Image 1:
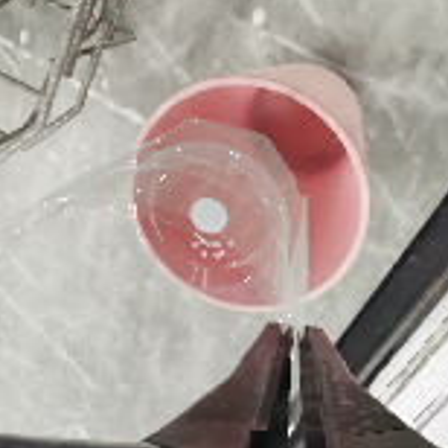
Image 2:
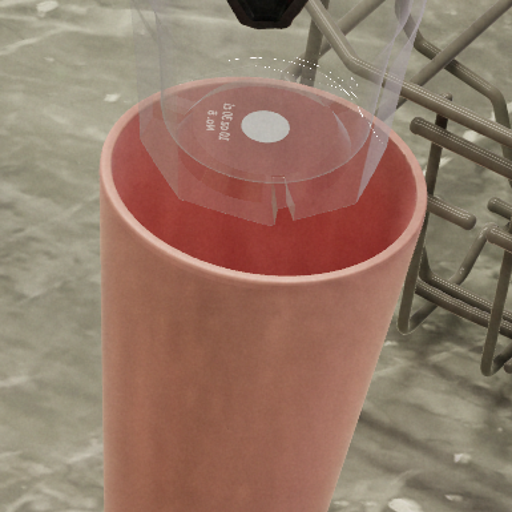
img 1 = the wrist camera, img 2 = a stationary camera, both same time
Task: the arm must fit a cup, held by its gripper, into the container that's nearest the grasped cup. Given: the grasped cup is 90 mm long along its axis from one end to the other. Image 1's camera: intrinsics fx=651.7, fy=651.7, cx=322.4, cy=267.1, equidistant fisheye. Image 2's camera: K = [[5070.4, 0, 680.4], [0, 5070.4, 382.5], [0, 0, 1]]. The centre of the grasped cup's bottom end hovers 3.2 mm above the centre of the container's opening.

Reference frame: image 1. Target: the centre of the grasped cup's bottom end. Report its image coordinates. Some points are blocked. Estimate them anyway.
(213, 208)
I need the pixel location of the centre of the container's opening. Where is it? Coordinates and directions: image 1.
(242, 202)
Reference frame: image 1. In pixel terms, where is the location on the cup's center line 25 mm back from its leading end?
(194, 240)
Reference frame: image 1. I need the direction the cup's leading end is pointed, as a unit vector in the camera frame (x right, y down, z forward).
[0.08, -0.47, 0.88]
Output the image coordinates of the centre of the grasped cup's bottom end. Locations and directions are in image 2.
(263, 144)
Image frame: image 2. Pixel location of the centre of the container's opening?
(264, 176)
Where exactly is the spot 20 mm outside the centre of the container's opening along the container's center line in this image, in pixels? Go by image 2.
(273, 117)
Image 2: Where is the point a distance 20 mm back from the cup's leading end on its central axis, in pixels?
(269, 87)
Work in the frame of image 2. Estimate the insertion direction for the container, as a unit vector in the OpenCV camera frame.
[-0.17, 0.75, 0.64]
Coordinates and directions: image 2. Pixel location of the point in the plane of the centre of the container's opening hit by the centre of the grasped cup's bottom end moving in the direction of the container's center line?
(262, 153)
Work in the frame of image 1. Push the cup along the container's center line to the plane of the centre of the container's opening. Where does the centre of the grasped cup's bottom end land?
(215, 205)
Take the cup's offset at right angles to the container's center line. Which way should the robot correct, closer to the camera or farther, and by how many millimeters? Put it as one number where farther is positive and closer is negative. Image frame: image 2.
-9.8 mm
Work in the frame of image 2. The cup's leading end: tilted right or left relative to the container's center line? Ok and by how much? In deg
2° right
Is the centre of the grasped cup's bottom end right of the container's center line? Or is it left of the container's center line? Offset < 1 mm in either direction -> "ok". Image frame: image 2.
Left
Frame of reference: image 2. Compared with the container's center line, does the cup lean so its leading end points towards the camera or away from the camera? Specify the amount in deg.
3° away
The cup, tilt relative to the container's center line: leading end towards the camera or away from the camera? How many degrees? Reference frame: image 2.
3° away
